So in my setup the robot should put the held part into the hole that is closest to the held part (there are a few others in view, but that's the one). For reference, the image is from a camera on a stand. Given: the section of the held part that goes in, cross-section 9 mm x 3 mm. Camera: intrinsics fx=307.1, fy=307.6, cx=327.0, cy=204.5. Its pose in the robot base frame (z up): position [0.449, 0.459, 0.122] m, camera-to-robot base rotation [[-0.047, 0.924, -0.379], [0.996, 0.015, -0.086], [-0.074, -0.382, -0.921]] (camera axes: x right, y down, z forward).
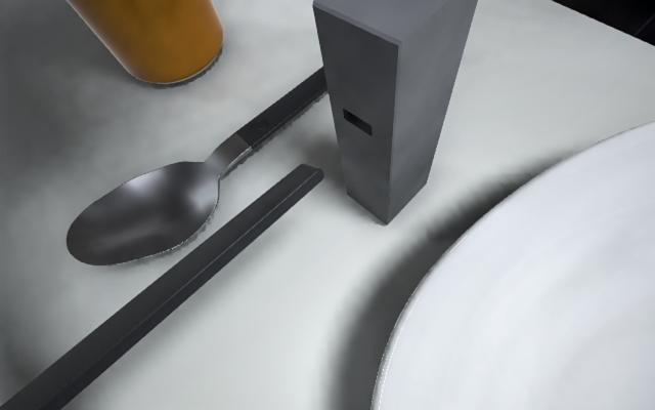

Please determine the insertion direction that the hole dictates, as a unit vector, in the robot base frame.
[-0.75, 0.66, 0.00]
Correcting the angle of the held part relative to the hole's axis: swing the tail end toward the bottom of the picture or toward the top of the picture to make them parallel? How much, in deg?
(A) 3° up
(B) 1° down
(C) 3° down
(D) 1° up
C
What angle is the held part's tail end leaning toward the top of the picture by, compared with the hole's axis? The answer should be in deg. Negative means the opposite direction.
3
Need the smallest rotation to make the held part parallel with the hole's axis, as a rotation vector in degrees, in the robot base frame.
[2, 3, 2]
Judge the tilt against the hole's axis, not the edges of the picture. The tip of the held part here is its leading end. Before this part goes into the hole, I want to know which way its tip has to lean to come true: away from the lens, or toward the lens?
Toward the lens
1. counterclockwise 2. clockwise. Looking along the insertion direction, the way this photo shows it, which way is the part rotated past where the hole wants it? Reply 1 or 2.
1
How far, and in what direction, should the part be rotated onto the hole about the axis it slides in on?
30 degrees clockwise
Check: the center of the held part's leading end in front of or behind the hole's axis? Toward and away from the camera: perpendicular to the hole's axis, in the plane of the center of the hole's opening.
In front
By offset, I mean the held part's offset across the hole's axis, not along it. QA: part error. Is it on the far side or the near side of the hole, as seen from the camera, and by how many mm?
Near side, 5 mm
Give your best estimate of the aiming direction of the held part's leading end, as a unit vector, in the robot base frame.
[-0.73, 0.68, -0.06]
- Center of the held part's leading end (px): (315, 168)
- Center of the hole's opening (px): (357, 122)
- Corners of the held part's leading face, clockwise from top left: (304, 160), (322, 166), (328, 176), (309, 169)
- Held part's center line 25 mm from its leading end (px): (231, 238)
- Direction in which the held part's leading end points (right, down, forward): [0.72, -0.64, 0.27]
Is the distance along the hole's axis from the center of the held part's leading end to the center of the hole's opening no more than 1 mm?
No
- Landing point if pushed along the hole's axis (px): (367, 119)
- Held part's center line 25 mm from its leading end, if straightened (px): (235, 242)
